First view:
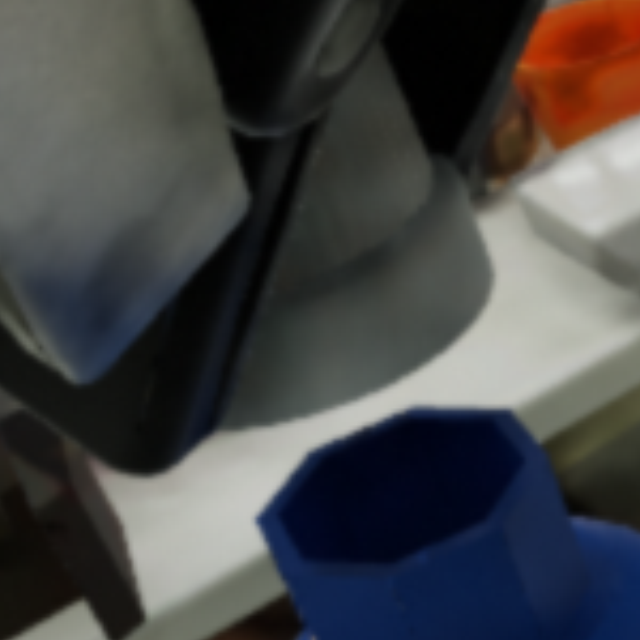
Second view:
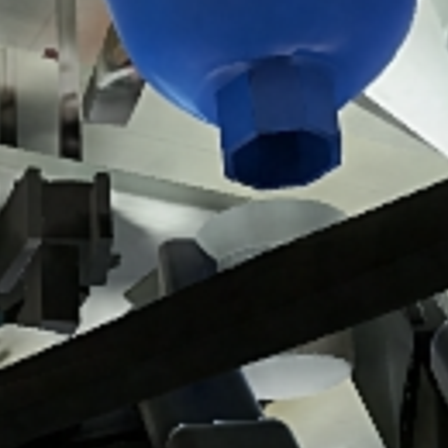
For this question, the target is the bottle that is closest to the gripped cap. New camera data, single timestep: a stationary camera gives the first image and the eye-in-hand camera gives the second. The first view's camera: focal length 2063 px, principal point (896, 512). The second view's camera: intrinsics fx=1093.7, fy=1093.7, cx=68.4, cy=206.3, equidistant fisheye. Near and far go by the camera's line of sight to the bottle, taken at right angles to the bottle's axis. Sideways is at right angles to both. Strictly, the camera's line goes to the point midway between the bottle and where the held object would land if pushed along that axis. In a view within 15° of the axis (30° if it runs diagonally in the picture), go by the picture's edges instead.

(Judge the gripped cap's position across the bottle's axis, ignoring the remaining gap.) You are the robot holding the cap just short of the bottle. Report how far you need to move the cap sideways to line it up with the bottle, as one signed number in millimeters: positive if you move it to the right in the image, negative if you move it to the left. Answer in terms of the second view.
+2.9 mm
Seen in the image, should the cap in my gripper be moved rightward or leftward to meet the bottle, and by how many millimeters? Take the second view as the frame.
Rightward, 2.9 mm
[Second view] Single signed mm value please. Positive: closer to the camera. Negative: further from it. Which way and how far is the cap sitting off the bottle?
-4.2
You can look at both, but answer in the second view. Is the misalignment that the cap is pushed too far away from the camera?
Yes
